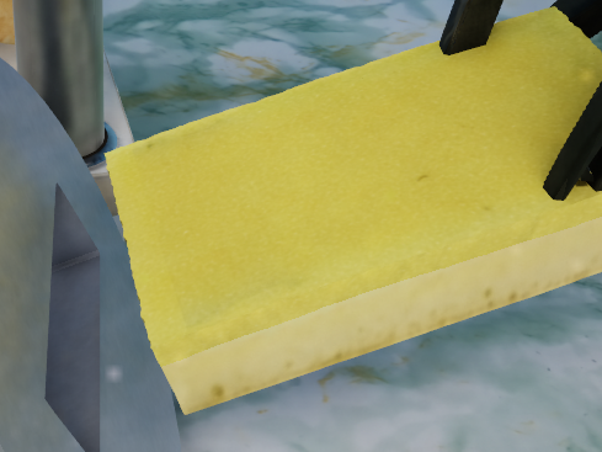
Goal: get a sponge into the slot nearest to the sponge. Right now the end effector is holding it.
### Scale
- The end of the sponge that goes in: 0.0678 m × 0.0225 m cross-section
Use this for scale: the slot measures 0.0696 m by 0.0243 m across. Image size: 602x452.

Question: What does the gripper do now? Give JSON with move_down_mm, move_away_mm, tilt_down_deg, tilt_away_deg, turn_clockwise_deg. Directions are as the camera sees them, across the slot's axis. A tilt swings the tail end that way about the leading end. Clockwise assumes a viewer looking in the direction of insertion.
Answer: {"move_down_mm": 3.7, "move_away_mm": 2.5, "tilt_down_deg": -1, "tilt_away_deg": -10, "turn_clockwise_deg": 1}

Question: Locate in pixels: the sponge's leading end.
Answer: (137, 275)

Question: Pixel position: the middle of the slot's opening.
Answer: (76, 314)

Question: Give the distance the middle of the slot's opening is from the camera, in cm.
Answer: 24.3 cm

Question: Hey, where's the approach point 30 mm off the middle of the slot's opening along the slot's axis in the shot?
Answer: (203, 269)

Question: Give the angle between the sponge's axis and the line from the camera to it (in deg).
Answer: 86°

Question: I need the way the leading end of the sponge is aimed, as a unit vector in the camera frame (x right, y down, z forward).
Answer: [-0.94, 0.32, -0.09]

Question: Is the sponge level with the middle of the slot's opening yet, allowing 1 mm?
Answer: No

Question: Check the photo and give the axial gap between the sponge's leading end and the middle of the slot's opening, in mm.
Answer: 16.4 mm

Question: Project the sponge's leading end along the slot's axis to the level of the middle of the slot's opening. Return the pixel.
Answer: (67, 299)
